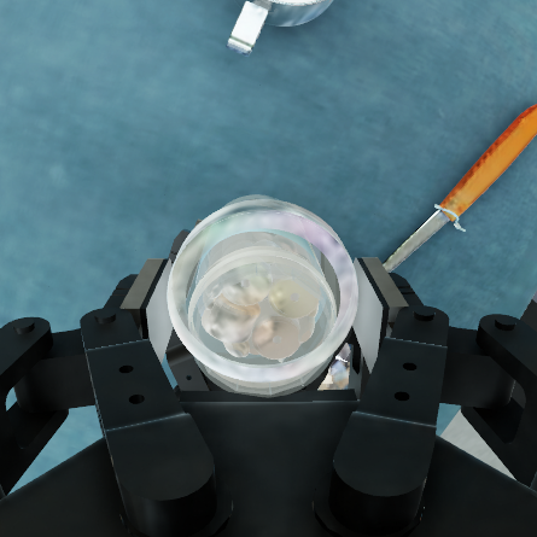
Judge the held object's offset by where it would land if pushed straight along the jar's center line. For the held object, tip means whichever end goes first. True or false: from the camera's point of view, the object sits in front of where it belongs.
True

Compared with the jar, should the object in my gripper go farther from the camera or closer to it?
It should go farther from the camera.
